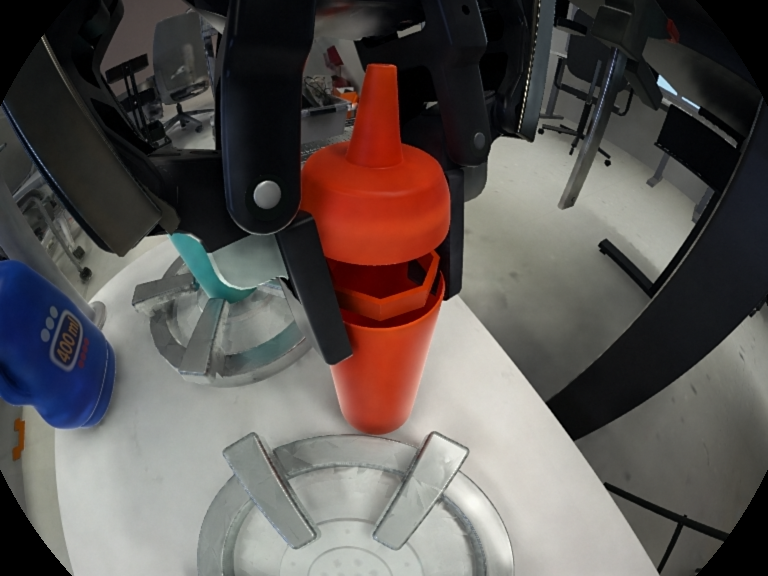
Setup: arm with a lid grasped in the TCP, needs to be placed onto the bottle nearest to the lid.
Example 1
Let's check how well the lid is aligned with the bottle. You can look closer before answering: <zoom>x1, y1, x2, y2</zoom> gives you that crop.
<zoom>170, 0, 550, 380</zoom>
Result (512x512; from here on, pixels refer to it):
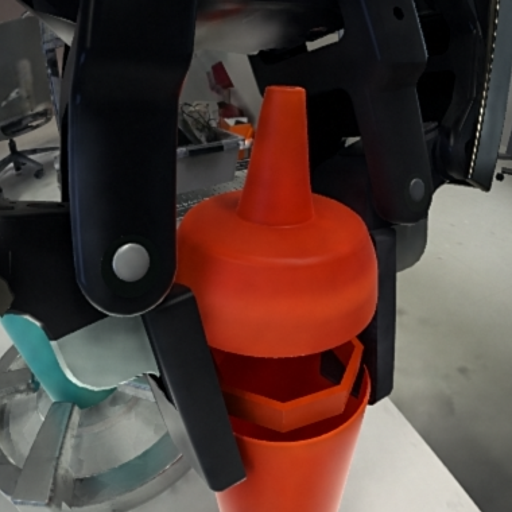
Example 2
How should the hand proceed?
Move the lid 2.2 mm right and 2.9 mm towards the camera. Then guide it straight on.
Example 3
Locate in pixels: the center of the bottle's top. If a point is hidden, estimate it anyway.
(282, 345)
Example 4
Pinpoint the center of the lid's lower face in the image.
(270, 286)
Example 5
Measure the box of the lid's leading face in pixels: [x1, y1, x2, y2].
[165, 237, 375, 361]
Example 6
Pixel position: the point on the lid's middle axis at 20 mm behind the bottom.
(276, 172)
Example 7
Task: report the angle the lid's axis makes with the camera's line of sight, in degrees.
55
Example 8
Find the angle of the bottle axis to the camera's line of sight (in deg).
47
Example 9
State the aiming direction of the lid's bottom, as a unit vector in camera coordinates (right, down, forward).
[-0.06, 0.65, 0.76]
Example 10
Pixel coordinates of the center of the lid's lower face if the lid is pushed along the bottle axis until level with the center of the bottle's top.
(270, 334)
